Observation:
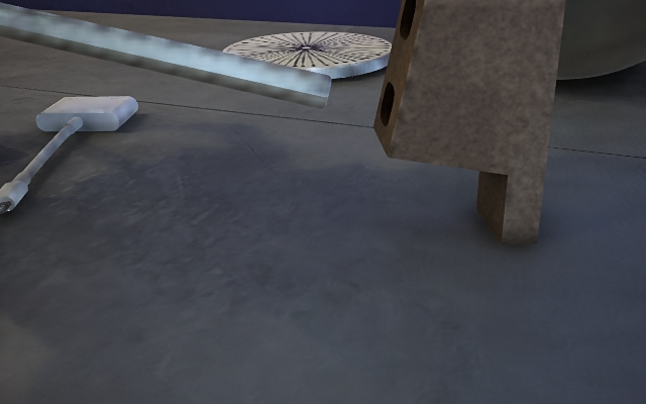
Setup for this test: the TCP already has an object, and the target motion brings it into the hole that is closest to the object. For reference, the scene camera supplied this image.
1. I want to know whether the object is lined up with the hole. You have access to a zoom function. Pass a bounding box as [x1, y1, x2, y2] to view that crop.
[180, 0, 440, 260]
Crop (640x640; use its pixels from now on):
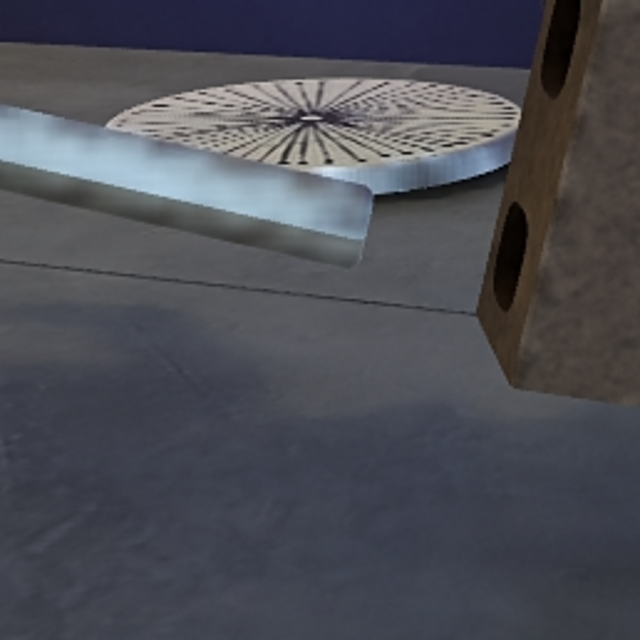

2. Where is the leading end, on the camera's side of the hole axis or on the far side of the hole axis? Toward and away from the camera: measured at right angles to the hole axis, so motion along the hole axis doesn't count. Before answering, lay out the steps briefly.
Leading end at (367, 229), hole at (509, 256)
Gap along the axis ≈ 15.6 mm
Pushed straight in, it lands at (500, 250)
Its miss has a component of 10.7 px away from the camera
Scale that way ≈ 1.99 px/mm
Offset = 10.7 / 1.99 = 5.4 mm
Answer: far side

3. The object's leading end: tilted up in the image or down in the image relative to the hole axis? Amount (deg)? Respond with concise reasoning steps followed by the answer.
Leading end at (367, 229)
30 mm back along its center line: (107, 178)
If it were straight, that would be at (103, 187)
The difference has a component of 9.3 px up in the image
At about 9.07 px/mm, that's 9.3 / 9.07 = 1.0 mm
Its back end leans asin(1.0 / 30) = 2° that way, so its leading end points down in the image
Answer: down, 2°

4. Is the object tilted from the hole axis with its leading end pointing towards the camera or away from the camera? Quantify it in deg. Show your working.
If it were straight, the object would be seen about 82° from end-on
It's seen about 89° from end-on
Its back end leans 89 - 82 = 7° away from the camera, so its leading end points towards the camera
Answer: towards, 7°

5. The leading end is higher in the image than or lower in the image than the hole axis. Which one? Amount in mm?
higher, 0.5 mm

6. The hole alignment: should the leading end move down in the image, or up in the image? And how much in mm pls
down, 0.5 mm

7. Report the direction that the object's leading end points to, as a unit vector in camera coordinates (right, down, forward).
[0.98, 0.19, 0.03]

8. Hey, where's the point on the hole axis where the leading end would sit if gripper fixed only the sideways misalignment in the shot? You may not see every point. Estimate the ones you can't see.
(373, 235)
